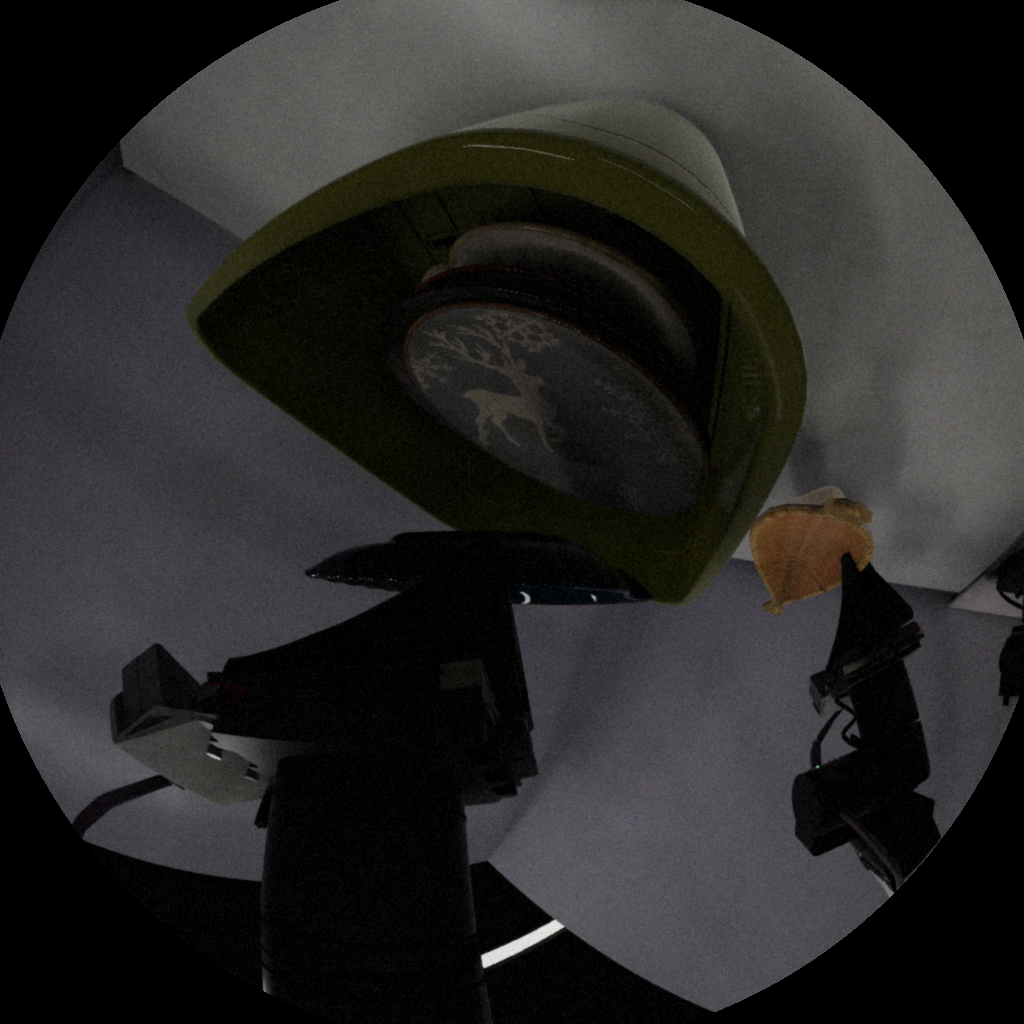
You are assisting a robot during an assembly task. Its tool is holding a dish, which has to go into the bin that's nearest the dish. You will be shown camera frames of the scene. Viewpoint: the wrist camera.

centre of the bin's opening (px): (490,504)
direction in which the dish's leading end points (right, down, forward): [0.04, -0.96, 0.29]
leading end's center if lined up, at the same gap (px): (477,534)
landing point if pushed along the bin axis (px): (519,519)

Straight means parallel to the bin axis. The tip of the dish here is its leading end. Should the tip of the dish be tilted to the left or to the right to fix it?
The tip should be tilted to the right.

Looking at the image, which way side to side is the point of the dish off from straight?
Left

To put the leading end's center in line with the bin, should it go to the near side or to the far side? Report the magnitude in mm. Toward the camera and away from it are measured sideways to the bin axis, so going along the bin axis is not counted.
Can't tell exactly from this view: probably between 13.0 mm to the near side and 0.0 mm. A closer look or another angle would help.

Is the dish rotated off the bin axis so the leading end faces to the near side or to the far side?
far side
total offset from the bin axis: 22.2 mm
